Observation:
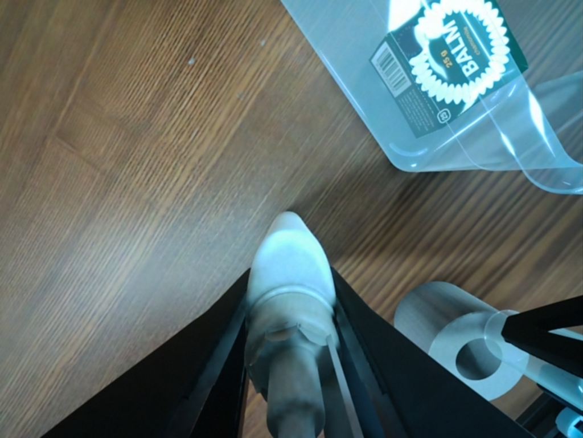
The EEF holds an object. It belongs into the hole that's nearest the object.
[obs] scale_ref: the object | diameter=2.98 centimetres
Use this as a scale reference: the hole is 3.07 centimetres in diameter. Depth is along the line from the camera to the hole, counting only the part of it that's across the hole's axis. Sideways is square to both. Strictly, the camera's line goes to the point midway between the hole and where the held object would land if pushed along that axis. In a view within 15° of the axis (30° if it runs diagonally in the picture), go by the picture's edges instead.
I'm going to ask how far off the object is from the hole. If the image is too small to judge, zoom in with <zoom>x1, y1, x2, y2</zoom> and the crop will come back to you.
<zoom>393, 230, 583, 420</zoom>
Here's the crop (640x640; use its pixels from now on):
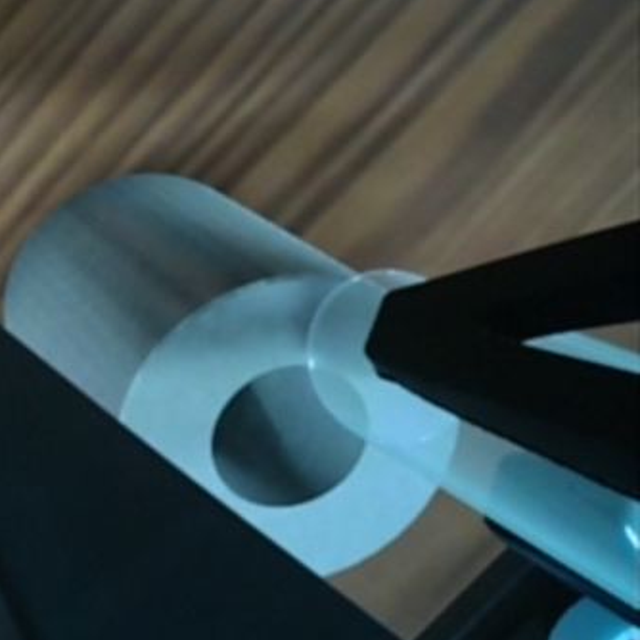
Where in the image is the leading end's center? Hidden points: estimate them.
(391, 356)
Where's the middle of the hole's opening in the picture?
(289, 437)
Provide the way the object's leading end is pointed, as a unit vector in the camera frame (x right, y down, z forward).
[0.01, 0.06, 1.00]
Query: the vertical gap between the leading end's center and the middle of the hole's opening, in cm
0.9 cm
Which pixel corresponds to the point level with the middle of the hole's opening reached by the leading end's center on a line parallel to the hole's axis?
(343, 324)
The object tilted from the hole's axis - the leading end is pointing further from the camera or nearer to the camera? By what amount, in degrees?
further, 8.3°
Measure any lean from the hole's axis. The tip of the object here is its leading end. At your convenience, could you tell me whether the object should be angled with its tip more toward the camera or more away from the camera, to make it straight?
Toward
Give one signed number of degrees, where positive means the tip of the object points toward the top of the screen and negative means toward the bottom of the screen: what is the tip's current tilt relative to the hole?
-8.3
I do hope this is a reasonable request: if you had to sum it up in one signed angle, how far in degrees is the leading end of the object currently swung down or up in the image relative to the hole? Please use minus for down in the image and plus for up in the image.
-8.3°
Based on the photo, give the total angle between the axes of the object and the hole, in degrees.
11.7°
